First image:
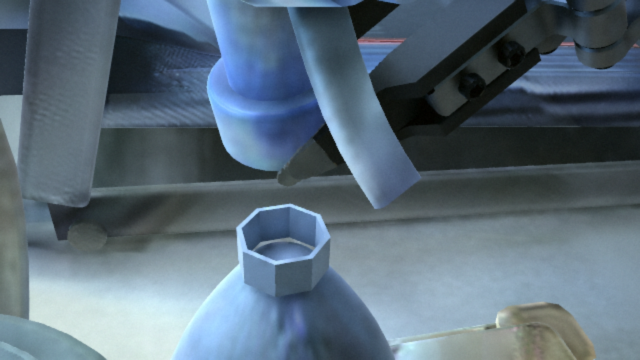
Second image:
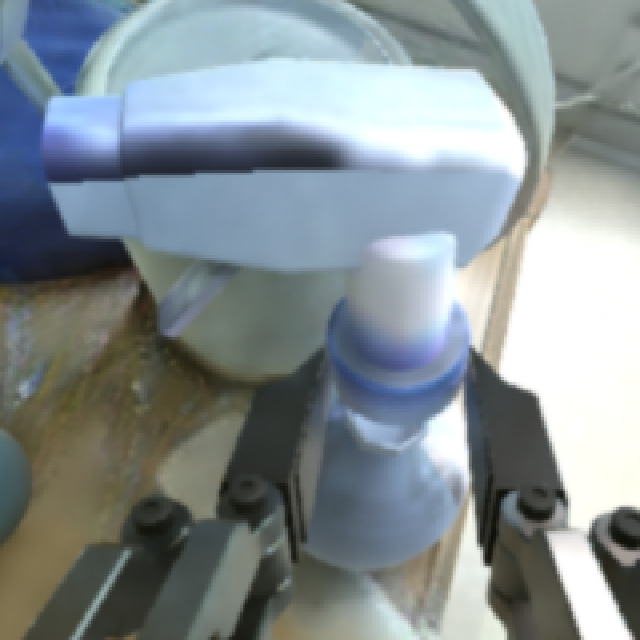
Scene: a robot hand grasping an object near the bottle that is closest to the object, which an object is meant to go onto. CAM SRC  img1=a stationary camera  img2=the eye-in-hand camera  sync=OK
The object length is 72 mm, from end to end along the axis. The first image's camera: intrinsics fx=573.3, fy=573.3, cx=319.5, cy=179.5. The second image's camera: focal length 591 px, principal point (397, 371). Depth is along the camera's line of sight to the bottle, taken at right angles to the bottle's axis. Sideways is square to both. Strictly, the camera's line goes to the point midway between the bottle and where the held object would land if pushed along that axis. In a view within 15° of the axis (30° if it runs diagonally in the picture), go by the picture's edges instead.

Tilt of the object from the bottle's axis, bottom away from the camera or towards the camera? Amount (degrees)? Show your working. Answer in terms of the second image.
Bottom at (398, 366)
50 mm back along its center line: (401, 214)
If it were straight, that would be at (437, 268)
The difference has a component of 39.6 px away from the camera
At about 5.13 px/mm, that's 39.6 / 5.13 = 7.7 mm
Its rear end leans asin(7.7 / 50) = 9° that way, so its bottom points towards the camera
Answer: towards, 9 deg
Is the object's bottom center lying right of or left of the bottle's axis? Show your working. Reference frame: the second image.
Bottom at (398, 366), bottle at (391, 407)
Gap along the axis ≈ 36.6 mm
Pushed straight on, it lands at (382, 406)
Its miss has a component of 8.5 px left
Scale that way ≈ 3.31 px/mm
Offset = 8.5 / 3.31 = 2.6 mm
Answer: left
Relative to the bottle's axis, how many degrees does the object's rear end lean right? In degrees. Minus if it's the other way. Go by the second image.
-11
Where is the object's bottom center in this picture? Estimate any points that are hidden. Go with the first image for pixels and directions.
(286, 124)
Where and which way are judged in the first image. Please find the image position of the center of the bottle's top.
(283, 232)
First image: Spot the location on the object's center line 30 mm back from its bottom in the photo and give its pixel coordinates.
(265, 14)
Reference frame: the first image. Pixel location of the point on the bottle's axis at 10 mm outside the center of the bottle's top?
(283, 204)
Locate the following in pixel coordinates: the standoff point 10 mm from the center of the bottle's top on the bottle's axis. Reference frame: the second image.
(395, 398)
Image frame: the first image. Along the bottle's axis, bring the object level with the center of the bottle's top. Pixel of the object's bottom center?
(286, 238)
